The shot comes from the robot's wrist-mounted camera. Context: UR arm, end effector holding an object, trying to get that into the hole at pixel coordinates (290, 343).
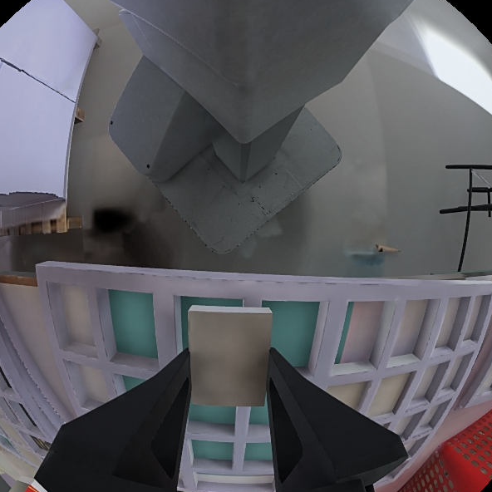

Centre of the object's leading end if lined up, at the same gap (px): [298, 363]
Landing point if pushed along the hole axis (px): [230, 335]
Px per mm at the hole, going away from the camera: 1.4

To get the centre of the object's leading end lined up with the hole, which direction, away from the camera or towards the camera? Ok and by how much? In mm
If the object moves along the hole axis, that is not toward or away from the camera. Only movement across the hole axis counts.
14 mm away

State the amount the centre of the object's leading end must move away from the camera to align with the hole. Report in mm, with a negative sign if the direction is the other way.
14

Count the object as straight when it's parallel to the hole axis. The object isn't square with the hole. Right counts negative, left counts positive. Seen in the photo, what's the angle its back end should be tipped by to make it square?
2°

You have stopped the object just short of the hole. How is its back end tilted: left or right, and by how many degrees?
Right, 2°

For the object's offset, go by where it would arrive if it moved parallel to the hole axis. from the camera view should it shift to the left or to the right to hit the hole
to the right
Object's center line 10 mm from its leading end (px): [228, 365]

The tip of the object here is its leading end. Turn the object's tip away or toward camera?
toward

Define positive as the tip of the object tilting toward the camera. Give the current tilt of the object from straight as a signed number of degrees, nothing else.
-6
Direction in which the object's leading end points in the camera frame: [-0.01, -0.07, 1.00]
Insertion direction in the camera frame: [0.00, -0.18, 0.98]
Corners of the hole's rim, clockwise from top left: [261, 299], [329, 301], [313, 377], [253, 379]
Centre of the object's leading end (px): [229, 355]
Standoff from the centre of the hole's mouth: 22 mm
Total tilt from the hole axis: 6°
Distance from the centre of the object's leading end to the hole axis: 37 mm
